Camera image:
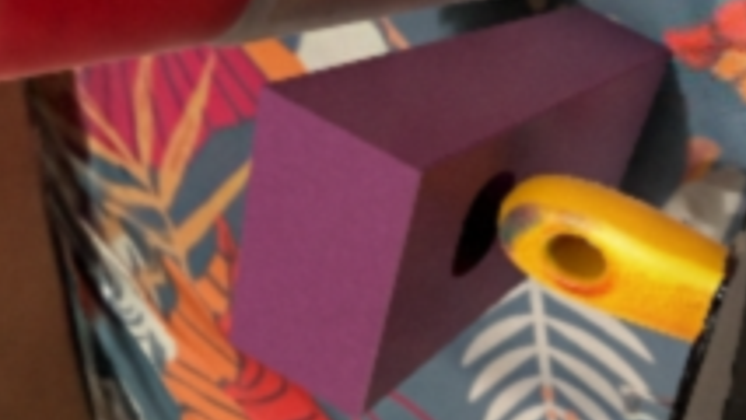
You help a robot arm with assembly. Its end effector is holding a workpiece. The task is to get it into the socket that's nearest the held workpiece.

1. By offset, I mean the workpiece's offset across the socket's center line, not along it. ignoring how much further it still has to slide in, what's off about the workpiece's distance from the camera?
it's too close
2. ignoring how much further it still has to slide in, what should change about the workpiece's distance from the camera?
make it farther
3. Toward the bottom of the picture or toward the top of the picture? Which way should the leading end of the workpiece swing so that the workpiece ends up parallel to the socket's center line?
up
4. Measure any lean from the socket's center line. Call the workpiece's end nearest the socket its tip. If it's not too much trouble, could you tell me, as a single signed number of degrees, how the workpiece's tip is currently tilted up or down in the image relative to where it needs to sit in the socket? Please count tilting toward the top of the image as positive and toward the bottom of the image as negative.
-5°
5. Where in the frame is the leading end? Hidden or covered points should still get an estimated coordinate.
[502, 205]
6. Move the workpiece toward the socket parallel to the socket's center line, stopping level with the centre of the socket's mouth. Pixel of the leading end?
[490, 198]
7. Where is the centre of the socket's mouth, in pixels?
[483, 224]
